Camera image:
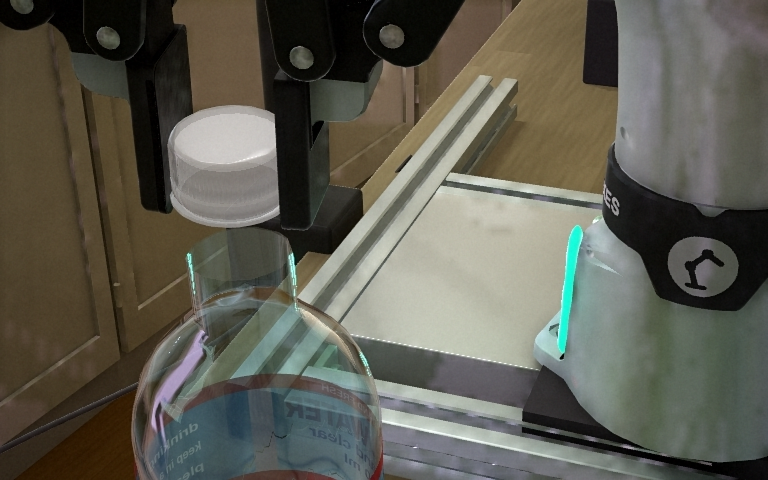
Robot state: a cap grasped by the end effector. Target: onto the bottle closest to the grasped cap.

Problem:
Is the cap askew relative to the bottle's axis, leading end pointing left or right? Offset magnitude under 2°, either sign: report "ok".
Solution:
ok
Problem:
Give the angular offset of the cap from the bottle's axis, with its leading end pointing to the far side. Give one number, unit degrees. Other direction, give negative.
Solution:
6.9
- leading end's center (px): (233, 190)
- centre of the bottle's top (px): (239, 252)
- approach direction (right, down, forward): [0.03, 0.87, 0.50]
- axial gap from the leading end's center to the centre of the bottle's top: 16.2 mm
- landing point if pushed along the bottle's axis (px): (240, 253)
